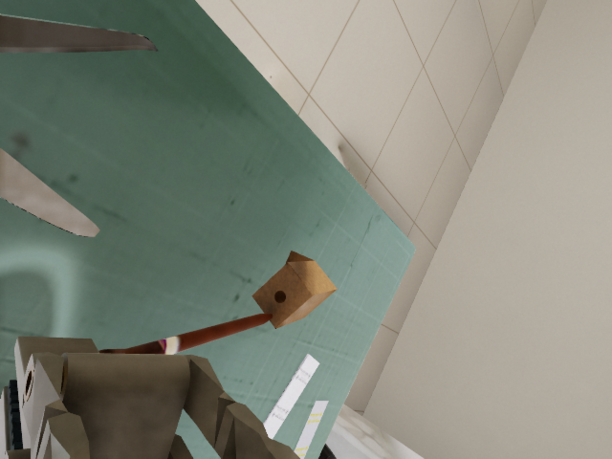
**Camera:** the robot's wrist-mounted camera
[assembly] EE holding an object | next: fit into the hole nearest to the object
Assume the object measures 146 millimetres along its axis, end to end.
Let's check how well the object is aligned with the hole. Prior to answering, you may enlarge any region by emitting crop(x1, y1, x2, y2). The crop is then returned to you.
crop(240, 270, 340, 370)
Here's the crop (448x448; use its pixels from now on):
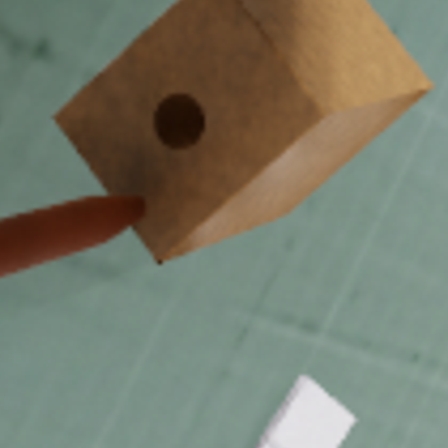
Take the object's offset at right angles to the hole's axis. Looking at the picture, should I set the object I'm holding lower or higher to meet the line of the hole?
higher
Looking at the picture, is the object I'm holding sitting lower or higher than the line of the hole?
lower
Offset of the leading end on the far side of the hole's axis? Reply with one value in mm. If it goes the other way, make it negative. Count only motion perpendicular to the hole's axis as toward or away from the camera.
9.1
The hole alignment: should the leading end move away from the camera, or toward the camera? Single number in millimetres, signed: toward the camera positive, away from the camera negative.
9.1
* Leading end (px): [135, 208]
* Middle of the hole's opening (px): [179, 121]
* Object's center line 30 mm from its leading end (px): [27, 242]
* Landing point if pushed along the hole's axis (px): [139, 206]
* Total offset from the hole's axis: 13.3 mm
